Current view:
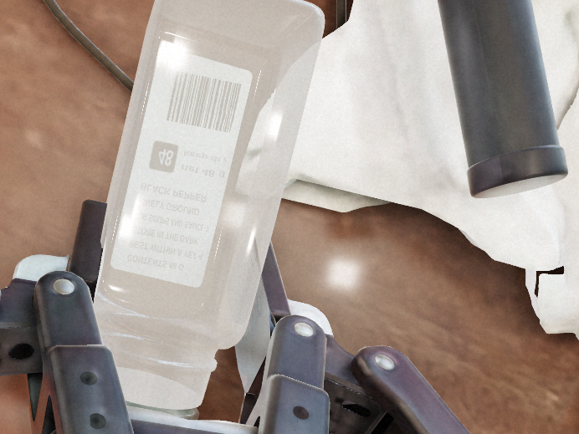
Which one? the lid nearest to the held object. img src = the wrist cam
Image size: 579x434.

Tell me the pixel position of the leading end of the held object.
x=140, y=387

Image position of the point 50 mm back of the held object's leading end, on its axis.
x=182, y=216

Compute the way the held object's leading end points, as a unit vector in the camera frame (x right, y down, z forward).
[-0.23, 0.97, 0.09]

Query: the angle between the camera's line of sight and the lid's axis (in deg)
81 deg

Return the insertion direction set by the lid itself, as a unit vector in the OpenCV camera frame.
[-0.24, 0.97, -0.01]

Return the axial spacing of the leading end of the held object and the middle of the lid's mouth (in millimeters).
3 mm

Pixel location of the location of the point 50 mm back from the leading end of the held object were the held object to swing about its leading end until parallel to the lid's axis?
x=182, y=218

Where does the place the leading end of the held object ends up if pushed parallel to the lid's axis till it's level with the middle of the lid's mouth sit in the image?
x=138, y=395

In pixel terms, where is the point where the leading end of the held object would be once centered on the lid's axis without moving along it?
x=124, y=384

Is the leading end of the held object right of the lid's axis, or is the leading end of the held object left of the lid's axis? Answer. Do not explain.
Right

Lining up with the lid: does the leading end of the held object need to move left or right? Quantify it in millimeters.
Left, 5 mm

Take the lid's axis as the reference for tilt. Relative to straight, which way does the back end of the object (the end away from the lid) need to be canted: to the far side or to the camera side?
Far side

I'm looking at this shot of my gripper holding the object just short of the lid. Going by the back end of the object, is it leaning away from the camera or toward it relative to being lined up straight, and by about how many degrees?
Toward the camera, 6°

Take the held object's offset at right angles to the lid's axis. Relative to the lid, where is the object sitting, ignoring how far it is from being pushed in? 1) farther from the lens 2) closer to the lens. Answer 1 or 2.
1

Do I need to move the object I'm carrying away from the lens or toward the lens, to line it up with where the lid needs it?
I need to move it toward the lens.
